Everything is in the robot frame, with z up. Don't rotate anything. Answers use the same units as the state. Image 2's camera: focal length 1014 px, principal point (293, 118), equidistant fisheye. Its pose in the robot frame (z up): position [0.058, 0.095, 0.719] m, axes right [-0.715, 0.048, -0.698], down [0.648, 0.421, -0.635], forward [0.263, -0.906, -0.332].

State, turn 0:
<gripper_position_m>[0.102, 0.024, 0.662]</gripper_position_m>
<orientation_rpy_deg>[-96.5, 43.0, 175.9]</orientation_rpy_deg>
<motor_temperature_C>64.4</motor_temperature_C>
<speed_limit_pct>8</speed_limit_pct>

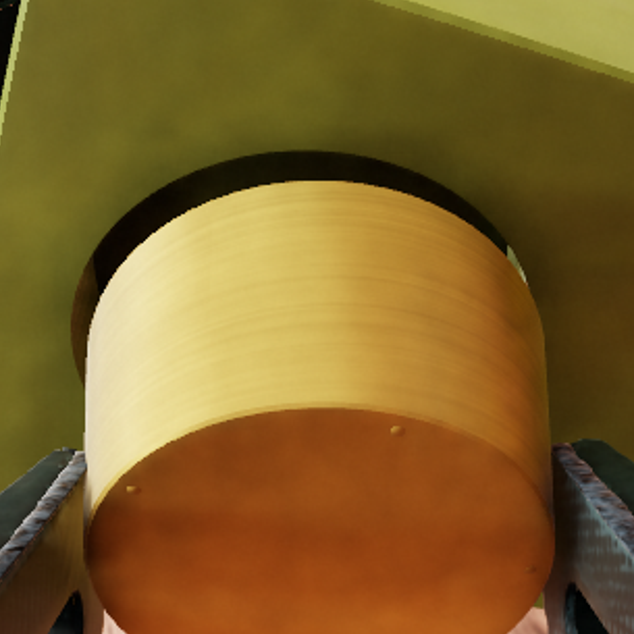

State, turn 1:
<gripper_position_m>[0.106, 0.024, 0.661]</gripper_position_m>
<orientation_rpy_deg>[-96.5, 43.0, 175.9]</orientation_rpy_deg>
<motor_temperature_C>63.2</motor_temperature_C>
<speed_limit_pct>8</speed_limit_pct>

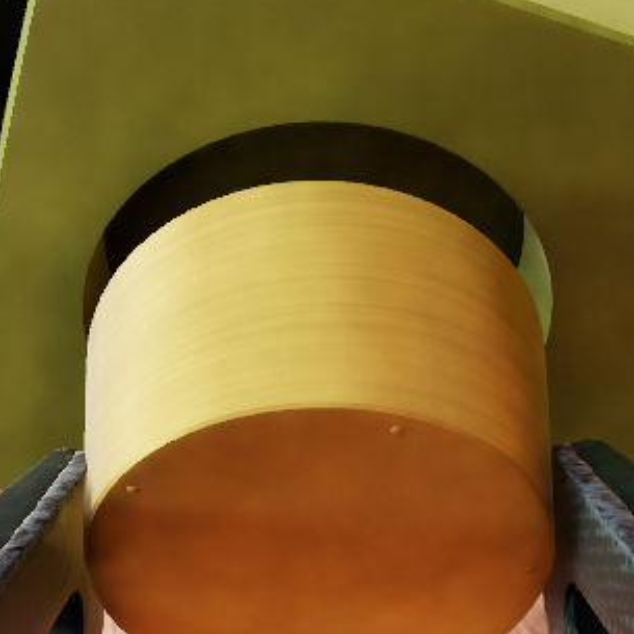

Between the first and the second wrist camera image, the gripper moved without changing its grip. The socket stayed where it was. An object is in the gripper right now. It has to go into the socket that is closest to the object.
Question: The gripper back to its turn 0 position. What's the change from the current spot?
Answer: [-0.004, 0.000, 0.001]

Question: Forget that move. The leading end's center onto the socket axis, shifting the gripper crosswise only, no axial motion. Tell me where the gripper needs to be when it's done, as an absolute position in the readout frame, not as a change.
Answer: [0.106, 0.024, 0.661]

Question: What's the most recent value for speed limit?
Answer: 8%

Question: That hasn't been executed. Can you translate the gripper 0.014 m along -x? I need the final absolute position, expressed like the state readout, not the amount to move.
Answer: [0.092, 0.024, 0.661]
